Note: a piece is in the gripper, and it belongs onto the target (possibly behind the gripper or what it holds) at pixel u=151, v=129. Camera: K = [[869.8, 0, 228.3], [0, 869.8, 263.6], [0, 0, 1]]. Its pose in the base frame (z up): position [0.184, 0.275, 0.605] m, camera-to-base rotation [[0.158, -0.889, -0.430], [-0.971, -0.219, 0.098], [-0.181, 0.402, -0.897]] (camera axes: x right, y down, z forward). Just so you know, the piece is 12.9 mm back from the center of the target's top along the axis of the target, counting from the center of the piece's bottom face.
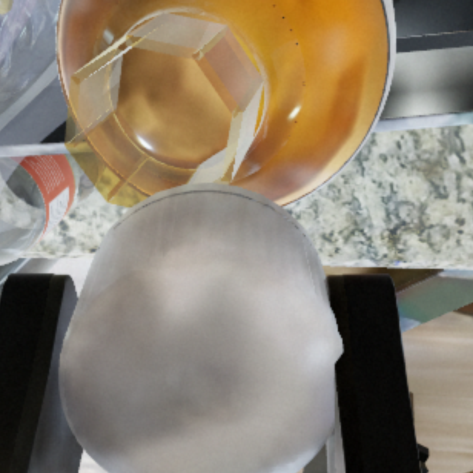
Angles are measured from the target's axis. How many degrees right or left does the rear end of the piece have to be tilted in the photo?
9.5° left.
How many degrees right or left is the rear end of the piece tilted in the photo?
9.5° right.
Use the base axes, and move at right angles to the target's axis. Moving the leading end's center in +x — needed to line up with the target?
yes
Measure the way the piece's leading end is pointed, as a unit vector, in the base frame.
[-0.06, 0.16, -0.99]
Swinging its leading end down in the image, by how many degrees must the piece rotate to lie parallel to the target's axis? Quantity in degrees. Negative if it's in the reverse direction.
-2.1
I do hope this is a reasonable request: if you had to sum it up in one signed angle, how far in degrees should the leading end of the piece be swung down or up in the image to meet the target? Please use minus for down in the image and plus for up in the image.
+2.1°
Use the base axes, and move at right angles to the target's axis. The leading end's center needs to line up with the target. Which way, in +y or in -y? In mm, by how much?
+y, 12.8 mm
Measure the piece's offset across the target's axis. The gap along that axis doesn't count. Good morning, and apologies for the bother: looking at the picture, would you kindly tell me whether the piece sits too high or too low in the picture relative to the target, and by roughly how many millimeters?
Too low, by 17.9 mm
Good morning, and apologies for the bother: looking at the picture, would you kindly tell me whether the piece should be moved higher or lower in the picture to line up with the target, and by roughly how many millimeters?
Higher, by 17.9 mm
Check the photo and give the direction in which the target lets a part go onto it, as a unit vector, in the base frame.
[0.00, 0.00, -1.00]
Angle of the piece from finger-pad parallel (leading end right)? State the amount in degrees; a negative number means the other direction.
-1.1
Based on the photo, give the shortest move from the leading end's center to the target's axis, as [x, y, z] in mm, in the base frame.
[16.0, 12.8, 0.0]
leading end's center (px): (205, 295)
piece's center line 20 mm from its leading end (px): (198, 371)
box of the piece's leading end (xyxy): [88, 183, 325, 398]
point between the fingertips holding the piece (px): (207, 304)
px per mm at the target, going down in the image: 7.2
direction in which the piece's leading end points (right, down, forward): [0.02, -0.37, 0.93]
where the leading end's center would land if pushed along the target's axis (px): (224, 256)
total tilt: 9.8°
